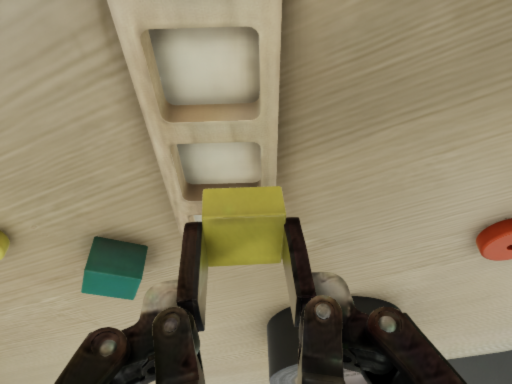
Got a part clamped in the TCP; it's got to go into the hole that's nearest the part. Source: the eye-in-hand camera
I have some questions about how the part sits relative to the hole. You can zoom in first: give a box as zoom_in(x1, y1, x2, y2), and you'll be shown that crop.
zoom_in(110, 80, 330, 300)
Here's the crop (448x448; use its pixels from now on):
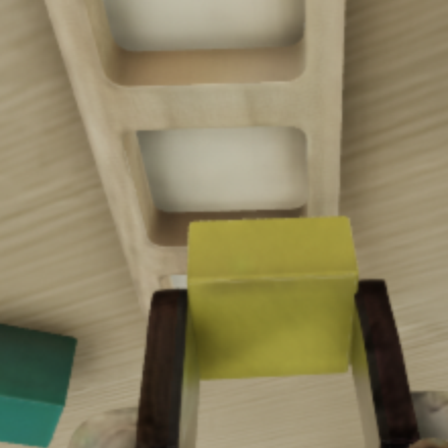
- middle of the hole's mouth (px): (222, 192)
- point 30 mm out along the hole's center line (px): (216, 299)
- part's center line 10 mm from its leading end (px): (272, 306)

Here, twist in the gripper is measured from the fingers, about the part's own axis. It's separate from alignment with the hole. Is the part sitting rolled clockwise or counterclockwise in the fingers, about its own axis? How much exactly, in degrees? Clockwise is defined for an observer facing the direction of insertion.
3 degrees clockwise
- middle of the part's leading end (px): (269, 270)
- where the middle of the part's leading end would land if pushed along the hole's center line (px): (269, 192)

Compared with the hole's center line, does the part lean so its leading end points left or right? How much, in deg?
3 degrees left

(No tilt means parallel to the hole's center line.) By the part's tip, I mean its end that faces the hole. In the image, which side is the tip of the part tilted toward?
Left
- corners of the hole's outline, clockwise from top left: (119, 131), (307, 126), (308, 243), (149, 247)
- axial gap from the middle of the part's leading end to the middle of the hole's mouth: 22.5 mm
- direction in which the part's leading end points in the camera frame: [-0.08, -0.68, 0.73]
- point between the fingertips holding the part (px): (272, 311)

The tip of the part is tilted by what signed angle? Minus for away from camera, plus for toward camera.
-7°

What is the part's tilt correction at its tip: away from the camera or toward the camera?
The tip needs 7° toward the camera.

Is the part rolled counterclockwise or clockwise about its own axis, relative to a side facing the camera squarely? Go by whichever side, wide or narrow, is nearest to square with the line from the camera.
clockwise
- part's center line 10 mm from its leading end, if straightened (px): (269, 309)
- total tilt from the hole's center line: 7 degrees
